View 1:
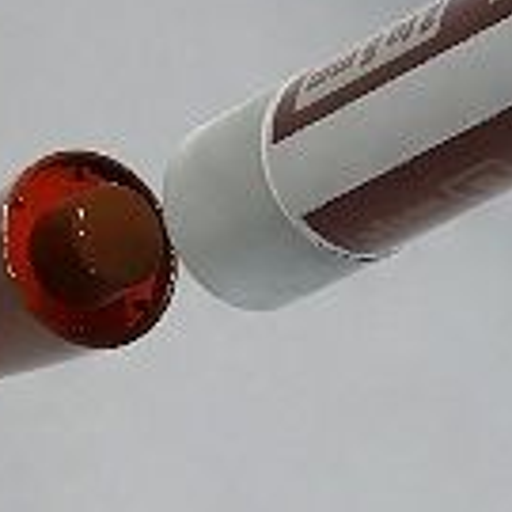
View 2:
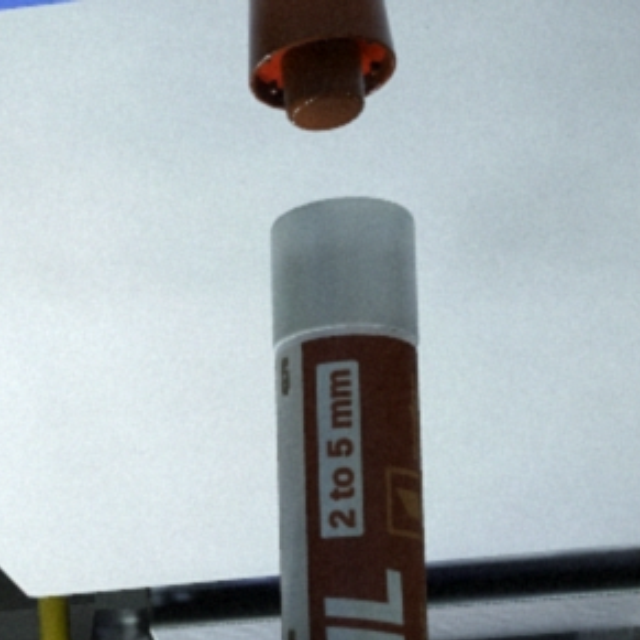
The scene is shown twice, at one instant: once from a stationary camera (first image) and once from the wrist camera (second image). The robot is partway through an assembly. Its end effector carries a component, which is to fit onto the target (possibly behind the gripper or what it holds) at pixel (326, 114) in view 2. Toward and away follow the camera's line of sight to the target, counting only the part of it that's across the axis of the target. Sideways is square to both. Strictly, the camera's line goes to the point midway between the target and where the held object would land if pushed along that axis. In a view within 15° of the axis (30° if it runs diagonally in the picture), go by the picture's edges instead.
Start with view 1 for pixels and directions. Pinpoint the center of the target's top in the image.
[120, 233]
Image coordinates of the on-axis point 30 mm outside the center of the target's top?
[298, 147]
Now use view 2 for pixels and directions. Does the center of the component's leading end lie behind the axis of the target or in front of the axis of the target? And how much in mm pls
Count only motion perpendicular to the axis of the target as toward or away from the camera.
3.6 mm in front
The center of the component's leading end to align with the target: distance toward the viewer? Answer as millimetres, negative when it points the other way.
-3.6
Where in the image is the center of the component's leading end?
[341, 226]
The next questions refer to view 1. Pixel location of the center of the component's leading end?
[243, 217]
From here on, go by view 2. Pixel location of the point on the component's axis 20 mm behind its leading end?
[346, 382]
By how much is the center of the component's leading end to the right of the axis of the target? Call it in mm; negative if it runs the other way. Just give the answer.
0.6
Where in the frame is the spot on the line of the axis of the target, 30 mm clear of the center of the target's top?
[348, 339]
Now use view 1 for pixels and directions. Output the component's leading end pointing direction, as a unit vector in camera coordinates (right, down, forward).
[-0.57, 0.23, 0.79]
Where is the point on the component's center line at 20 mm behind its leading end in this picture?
[374, 148]
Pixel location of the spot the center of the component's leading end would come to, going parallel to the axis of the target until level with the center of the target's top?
[146, 263]
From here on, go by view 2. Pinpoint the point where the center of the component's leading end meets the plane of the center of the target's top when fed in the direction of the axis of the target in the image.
[329, 100]
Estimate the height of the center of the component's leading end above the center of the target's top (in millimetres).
16.7
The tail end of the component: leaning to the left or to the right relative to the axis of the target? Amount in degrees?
4° left
